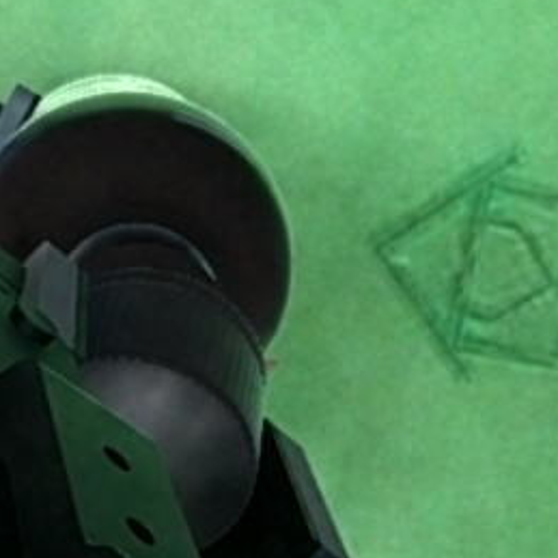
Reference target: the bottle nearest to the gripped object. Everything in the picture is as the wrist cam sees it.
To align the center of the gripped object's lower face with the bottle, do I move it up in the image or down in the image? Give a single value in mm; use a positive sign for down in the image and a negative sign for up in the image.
-0.6
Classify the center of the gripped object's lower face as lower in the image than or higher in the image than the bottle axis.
lower
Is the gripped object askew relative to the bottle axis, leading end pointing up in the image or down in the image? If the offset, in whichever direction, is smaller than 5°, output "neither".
up
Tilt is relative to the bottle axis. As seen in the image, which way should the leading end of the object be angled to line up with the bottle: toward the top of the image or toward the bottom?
bottom
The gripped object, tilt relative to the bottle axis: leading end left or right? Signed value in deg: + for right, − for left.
+10
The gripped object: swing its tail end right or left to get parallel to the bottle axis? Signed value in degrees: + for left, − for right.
-10
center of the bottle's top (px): [141, 333]
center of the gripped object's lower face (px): [147, 371]
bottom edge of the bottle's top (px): [142, 419]
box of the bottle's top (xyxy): [51, 242, 231, 419]
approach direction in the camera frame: [-0.08, -0.26, 0.96]
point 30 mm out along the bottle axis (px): [154, 387]
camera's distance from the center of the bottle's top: 18.2 cm
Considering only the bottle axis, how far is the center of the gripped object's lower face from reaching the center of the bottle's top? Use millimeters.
Hard to tell when looking along the axis: probably 5 to 24 mm. A side view would settle it.
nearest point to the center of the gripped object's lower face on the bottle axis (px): [149, 366]
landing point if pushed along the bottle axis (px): [139, 337]
